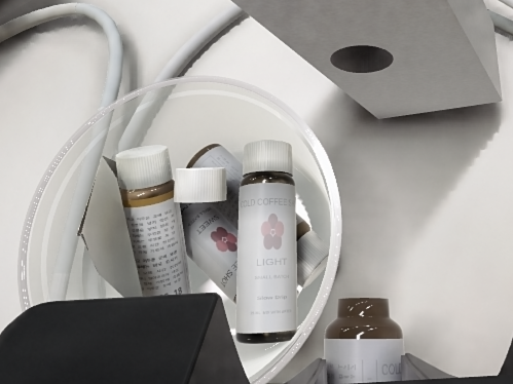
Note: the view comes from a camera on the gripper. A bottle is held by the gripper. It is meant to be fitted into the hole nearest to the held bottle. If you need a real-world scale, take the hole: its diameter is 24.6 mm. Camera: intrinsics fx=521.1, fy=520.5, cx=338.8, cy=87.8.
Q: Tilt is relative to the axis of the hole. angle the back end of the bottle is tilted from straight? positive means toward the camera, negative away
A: +2.0°

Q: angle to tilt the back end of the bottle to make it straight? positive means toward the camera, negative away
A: -2.0°

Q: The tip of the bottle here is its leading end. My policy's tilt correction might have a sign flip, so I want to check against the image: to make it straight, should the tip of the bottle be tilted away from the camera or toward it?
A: The tip should be tilted toward the camera.

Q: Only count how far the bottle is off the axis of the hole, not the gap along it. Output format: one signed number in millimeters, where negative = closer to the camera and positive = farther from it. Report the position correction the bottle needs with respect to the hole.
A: 10.0

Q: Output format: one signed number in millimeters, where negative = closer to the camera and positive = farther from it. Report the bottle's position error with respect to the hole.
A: -10.0
